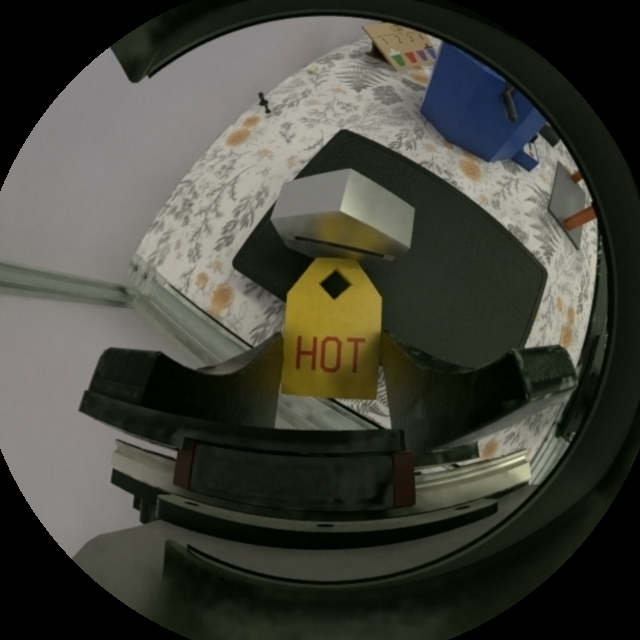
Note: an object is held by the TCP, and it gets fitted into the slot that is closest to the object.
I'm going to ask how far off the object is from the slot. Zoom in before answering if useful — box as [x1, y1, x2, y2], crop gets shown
[180, 200, 460, 480]
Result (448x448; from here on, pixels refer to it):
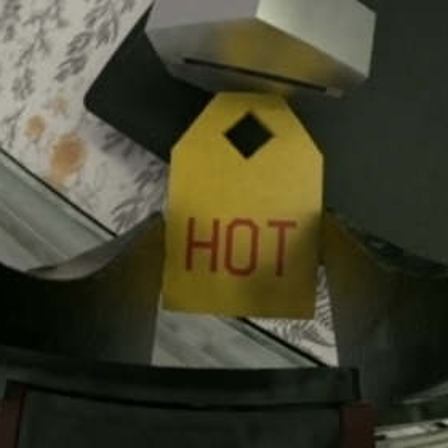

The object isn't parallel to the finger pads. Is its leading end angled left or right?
right

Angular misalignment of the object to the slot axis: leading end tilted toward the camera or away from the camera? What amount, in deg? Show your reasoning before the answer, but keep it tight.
If it were straight, the object would be seen about 73° from end-on
It's seen about 68° from end-on
Its tail end leans 73 - 68 = 5° toward the camera, so its leading end points away from the camera
So: away, 5°

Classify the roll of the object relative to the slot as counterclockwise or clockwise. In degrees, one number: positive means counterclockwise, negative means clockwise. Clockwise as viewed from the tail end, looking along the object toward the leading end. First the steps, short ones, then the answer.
Across its leading end, its midline runs from [217, 94] to [282, 97]
Matched to the slot, that would run from [216, 94] to [282, 97]
So it's rolled about 2° counterclockwise
So: +2

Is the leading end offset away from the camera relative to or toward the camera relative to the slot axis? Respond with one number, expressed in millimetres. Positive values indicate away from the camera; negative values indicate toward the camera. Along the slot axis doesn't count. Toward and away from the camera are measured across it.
+18.9

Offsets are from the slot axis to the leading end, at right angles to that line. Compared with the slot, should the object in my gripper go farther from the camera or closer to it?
It should go closer to the camera.

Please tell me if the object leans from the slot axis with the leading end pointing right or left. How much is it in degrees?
left, 10°

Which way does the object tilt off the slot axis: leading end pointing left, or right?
left
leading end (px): [249, 95]
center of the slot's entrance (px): [253, 73]
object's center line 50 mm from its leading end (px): [243, 212]
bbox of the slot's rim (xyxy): [180, 56, 328, 93]
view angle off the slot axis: 70°
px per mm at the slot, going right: 2.6
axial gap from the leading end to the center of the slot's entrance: 3.4 mm
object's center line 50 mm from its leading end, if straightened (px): [222, 209]
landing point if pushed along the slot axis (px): [251, 88]
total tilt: 11°
